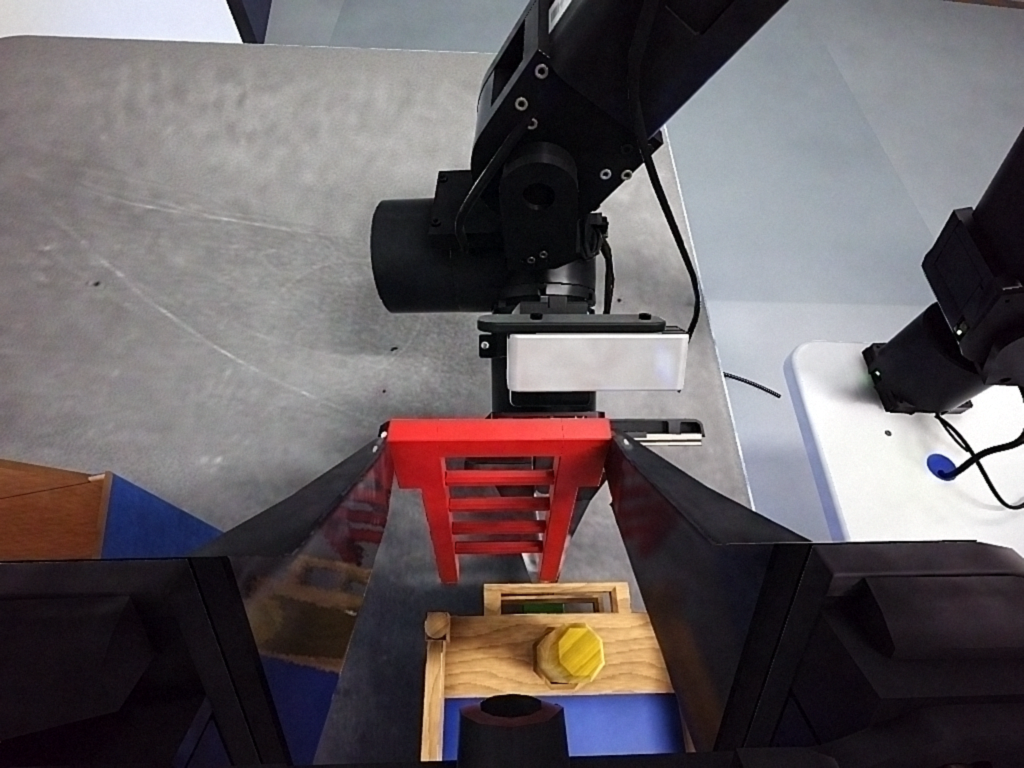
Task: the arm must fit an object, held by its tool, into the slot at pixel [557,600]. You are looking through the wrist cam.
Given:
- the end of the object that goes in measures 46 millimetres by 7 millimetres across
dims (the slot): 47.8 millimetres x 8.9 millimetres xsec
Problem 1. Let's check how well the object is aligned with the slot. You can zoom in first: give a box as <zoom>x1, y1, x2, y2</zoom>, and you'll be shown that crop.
<zoom>300, 300, 690, 690</zoom>
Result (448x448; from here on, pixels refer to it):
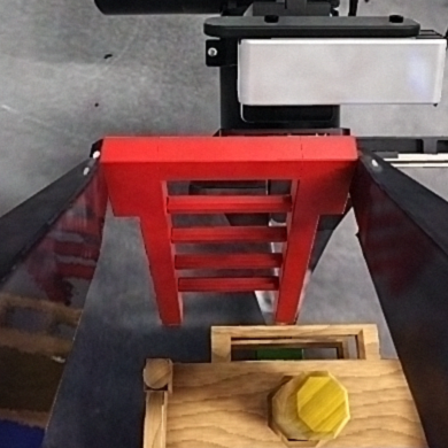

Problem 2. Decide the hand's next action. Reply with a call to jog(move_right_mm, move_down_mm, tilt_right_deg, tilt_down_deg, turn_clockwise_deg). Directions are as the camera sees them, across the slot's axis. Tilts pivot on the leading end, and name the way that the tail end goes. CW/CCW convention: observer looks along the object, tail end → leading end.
jog(24.8, 7.4, 0, 12, 0)

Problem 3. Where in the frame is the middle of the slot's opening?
[295, 345]

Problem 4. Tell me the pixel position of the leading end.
[228, 318]

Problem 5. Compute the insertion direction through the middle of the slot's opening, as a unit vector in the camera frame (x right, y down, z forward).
[-0.03, 0.50, 0.87]

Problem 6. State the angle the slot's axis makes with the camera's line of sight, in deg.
9°

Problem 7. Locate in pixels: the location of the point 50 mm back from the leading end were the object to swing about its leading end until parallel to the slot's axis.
[229, 288]

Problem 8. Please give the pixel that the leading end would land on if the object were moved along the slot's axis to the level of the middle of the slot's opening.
[227, 323]
